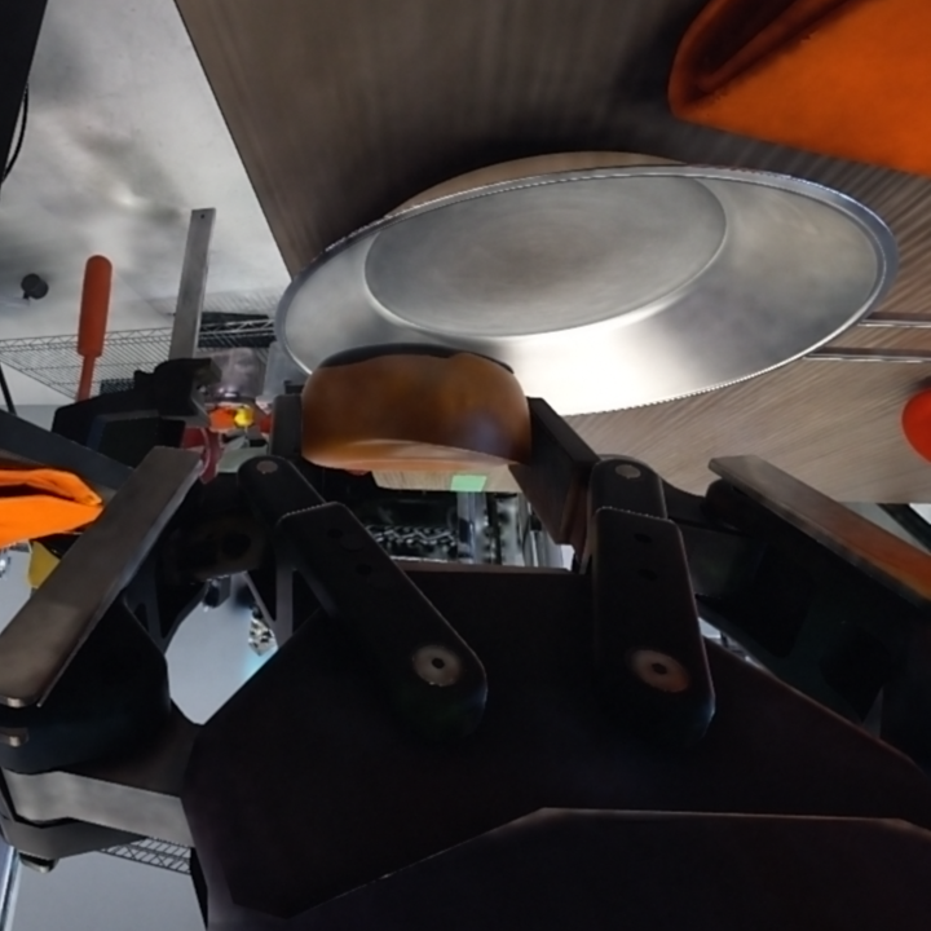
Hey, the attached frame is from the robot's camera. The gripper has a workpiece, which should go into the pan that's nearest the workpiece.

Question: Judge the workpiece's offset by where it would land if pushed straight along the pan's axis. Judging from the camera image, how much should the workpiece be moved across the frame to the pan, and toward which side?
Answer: 31 mm toward the right

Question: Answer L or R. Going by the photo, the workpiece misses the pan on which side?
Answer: L

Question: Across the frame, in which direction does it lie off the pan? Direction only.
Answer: left

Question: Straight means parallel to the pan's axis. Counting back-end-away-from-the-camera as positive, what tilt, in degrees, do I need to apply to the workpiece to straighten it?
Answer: -7 degrees

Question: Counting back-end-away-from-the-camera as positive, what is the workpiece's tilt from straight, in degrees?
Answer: 7 degrees

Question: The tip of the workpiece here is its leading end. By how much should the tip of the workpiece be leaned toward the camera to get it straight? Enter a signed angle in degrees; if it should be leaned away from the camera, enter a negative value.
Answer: -7°

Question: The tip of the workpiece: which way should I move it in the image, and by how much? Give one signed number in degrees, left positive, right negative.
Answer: 2°

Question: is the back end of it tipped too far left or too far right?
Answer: left
